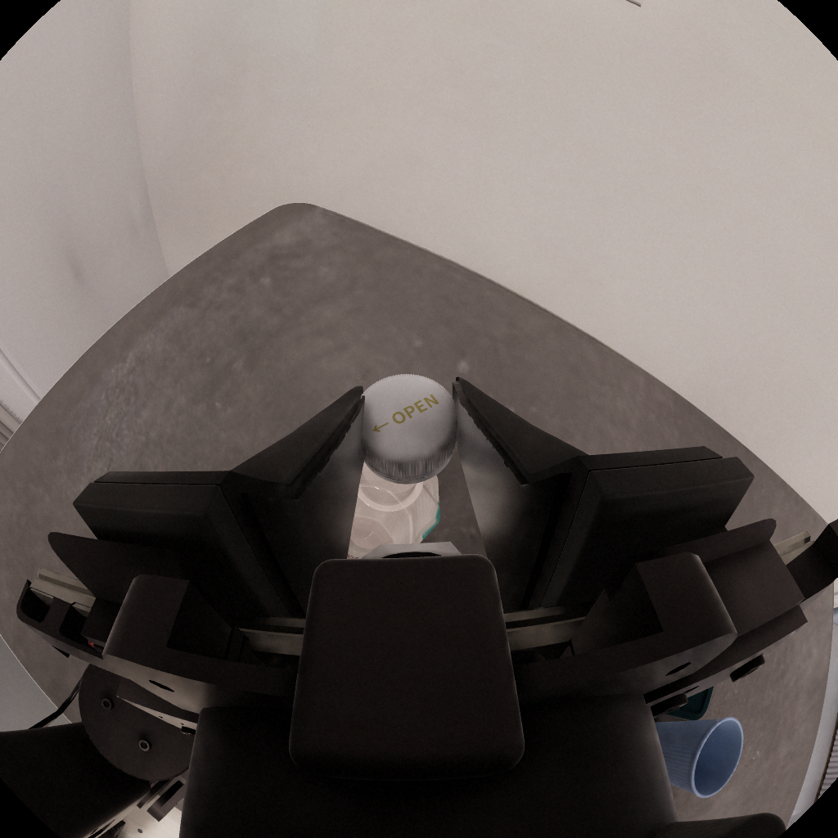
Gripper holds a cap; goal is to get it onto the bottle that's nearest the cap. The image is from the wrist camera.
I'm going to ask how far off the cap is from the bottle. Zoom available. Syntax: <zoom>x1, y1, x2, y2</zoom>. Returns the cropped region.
<zoom>290, 370, 510, 590</zoom>
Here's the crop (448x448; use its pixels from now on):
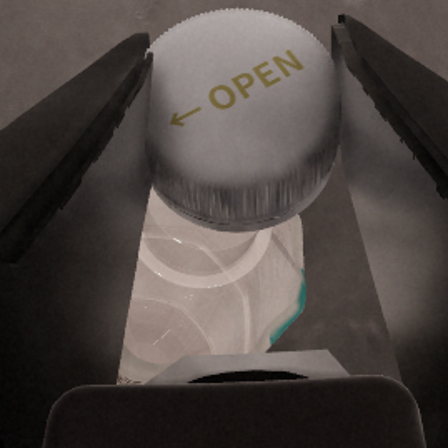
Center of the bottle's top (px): [208, 190]
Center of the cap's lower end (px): [238, 143]
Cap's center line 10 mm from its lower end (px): [235, 108]
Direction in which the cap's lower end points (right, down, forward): [0.02, 0.54, 0.84]
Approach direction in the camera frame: [-0.20, 0.50, 0.84]
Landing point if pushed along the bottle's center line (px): [209, 217]
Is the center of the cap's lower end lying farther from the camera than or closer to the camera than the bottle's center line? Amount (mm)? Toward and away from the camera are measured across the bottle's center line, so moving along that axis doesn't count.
5 mm closer
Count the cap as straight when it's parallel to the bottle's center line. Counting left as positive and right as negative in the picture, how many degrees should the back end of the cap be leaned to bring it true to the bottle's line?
-13°
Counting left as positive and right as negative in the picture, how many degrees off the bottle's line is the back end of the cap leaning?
13°
